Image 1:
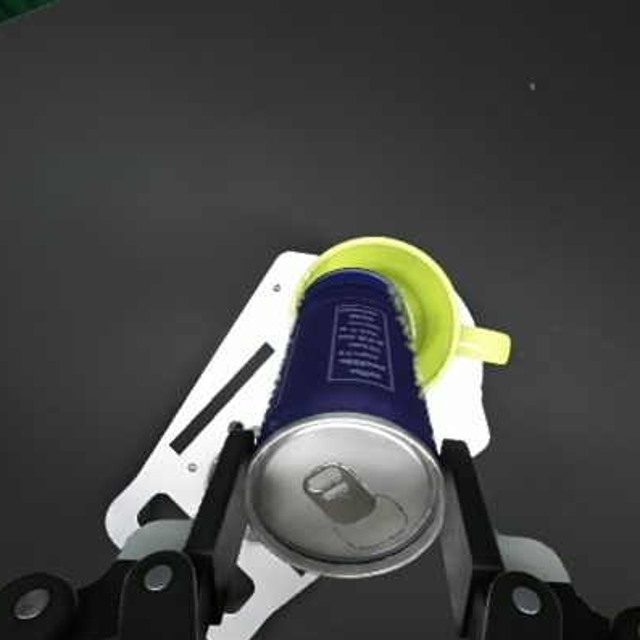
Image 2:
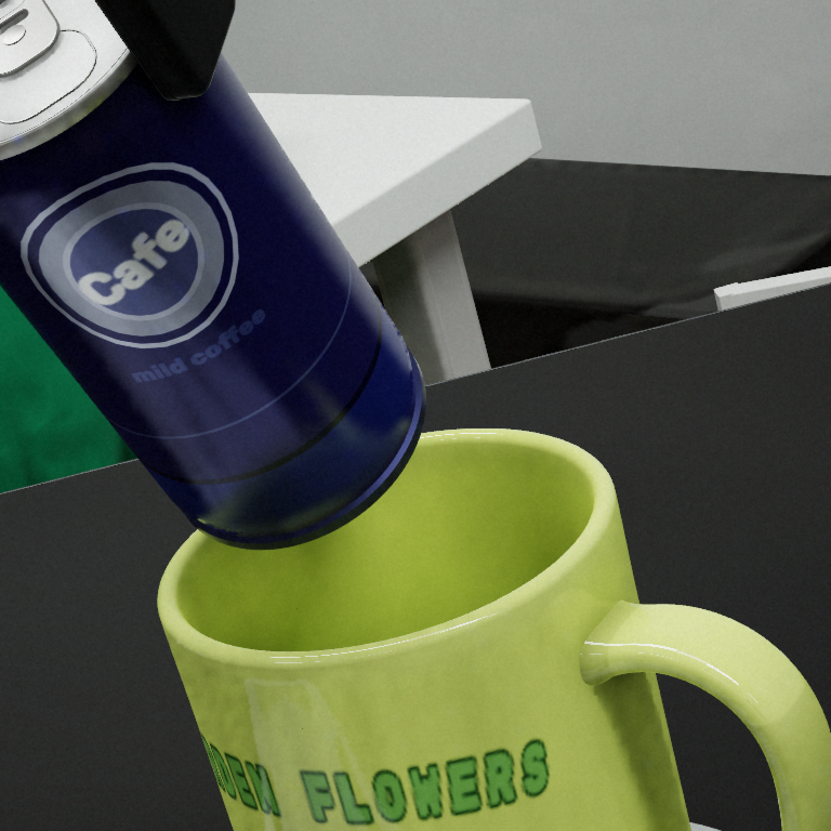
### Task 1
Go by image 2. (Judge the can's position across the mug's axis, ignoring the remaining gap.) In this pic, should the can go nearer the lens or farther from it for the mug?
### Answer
Nearer
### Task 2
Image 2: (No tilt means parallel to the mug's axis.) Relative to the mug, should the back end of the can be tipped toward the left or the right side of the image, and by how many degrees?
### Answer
Toward the right side, 13 degrees
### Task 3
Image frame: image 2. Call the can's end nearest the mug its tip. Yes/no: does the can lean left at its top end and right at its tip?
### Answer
yes
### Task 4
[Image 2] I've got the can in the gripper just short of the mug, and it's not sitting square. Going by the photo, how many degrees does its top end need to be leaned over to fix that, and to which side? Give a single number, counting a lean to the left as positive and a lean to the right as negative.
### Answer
-13°
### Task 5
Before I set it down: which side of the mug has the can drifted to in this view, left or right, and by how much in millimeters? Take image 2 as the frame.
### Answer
Left, 9.5 millimeters
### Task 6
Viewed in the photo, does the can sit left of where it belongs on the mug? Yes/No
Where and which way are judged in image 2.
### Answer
Yes
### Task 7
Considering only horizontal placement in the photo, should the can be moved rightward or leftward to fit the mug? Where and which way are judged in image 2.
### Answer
It should be moved rightward.
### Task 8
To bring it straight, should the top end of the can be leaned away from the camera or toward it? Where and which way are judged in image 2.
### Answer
Lean it 24 degrees away from the camera.
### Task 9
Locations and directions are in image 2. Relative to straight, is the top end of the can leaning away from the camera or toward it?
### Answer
It leans 24 degrees toward the camera.
